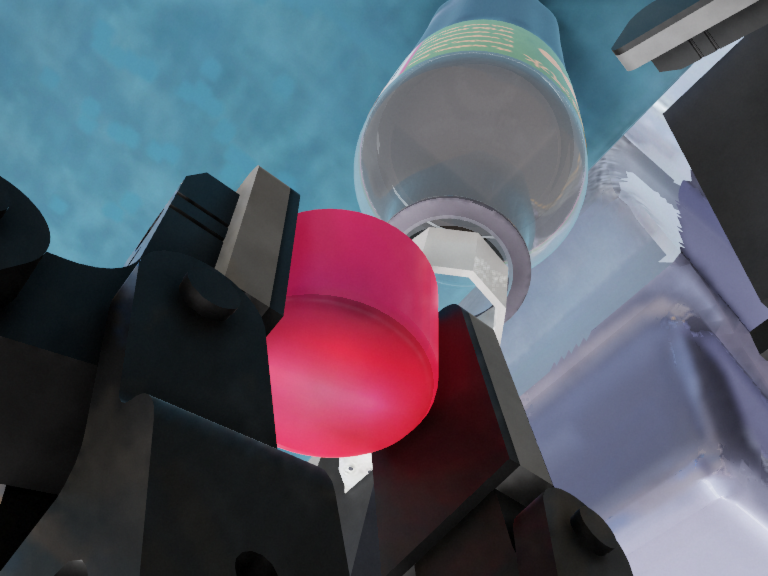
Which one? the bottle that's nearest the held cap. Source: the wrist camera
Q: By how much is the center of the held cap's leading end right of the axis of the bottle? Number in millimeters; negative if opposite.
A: -17.4
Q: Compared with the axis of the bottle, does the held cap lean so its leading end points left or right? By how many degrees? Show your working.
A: Leading end at [337, 295]
10 mm back along its center line: [329, 339]
If it were straight, that would be at [321, 331]
The difference has a component of 9.9 px right
At about 7.29 px/mm, that's 9.9 / 7.29 = 1.4 mm
Its tail end leans asin(1.4 / 10) = 8° that way, so its leading end points left
=> Left, 8°
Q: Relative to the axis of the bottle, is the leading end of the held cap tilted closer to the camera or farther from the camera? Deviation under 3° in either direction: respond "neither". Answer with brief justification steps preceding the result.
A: If it were straight, the held cap would be seen about 32° from end-on
It's seen about 38° from end-on
Its tail end leans 38 - 32 = 6° farther from the camera, so its leading end points closer to the camera
=> Closer
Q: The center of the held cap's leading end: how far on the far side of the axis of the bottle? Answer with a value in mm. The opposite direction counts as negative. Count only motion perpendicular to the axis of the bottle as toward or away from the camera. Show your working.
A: Leading end at [337, 295], bottle at [440, 322]
Gap along the axis ≈ 23.3 mm
Pushed straight on, it lands at [366, 230]
Its miss has a component of 67.0 px closer to the camera
Scale that way ≈ 4.89 px/mm
Offset = 67.0 / 4.89 = 13.7 mm
=> -13.7
